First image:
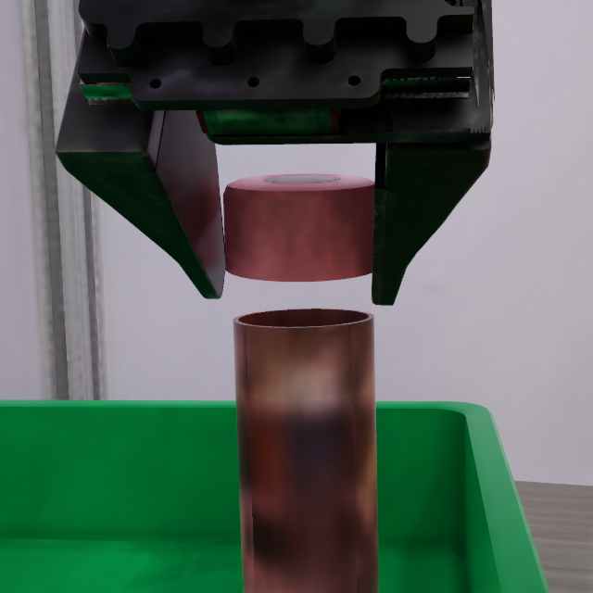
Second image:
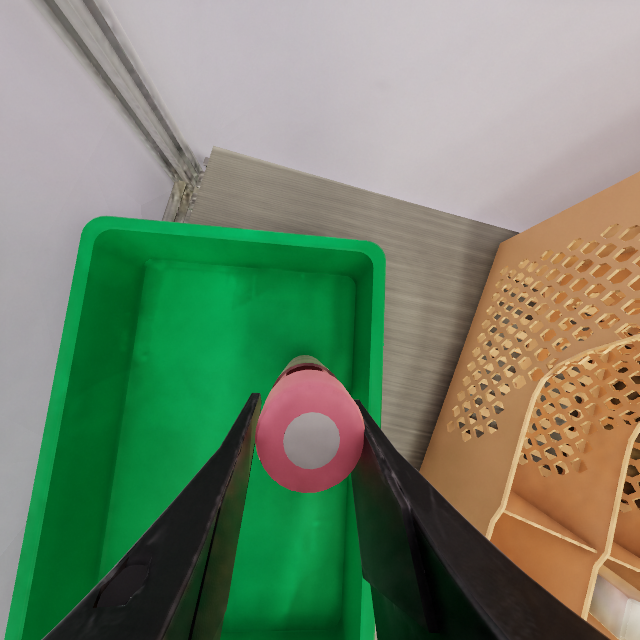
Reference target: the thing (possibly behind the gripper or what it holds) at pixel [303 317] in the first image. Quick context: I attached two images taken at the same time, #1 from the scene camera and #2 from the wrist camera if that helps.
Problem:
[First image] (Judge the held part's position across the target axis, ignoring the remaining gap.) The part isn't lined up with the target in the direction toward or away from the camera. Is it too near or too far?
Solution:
Too near

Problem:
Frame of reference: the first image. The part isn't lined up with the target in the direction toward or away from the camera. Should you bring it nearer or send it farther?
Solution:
Farther

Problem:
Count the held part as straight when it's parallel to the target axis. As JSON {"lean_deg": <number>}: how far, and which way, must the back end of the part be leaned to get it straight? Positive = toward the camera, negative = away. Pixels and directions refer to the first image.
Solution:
{"lean_deg": -6}
